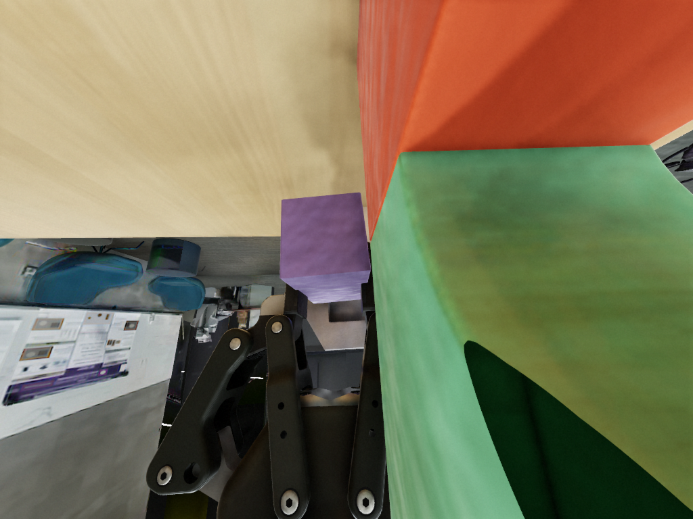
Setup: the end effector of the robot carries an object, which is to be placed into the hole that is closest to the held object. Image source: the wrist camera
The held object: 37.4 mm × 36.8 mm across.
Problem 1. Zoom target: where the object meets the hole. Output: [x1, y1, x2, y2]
[270, 200, 420, 350]
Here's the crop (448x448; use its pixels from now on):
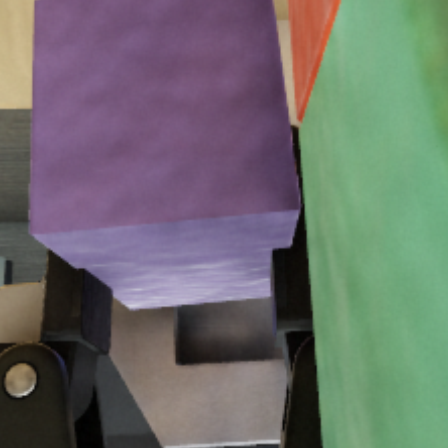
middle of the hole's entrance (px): [245, 284]
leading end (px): [198, 229]
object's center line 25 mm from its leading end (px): [189, 200]
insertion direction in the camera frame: [0.00, 0.28, 0.96]
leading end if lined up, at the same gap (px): [245, 281]

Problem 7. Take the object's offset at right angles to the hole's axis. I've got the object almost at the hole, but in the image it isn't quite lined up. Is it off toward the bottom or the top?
top

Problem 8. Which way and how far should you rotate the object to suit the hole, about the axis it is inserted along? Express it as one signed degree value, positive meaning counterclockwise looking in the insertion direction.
-2°

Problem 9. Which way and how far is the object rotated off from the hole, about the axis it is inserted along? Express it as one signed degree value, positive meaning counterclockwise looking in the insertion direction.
+2°

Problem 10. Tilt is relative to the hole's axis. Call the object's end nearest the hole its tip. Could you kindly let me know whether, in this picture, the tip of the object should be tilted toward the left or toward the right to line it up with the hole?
The tip should be tilted toward the left.

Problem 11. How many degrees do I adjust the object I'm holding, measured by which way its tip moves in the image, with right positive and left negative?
-2°

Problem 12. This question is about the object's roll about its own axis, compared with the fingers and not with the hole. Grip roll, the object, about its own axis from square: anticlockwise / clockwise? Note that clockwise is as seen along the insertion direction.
anticlockwise

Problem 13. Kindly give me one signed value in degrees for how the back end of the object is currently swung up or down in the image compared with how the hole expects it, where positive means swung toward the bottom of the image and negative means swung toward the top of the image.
-3°
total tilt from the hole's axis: 4°
